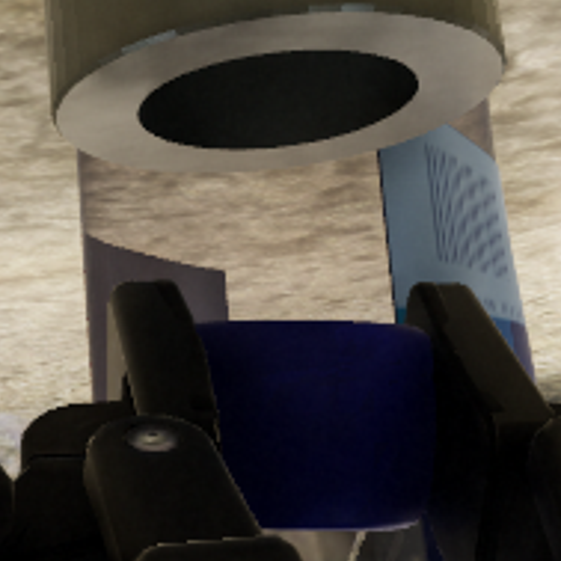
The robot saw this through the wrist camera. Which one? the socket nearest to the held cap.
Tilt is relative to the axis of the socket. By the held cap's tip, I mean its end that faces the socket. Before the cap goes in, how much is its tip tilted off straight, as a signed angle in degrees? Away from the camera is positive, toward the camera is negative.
-6°

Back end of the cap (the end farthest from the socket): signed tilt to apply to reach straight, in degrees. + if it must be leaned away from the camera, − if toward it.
-6°

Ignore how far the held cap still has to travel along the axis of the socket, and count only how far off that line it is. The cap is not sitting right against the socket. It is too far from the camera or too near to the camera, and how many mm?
Too far from the camera, by 7 mm.

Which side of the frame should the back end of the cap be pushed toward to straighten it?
Right
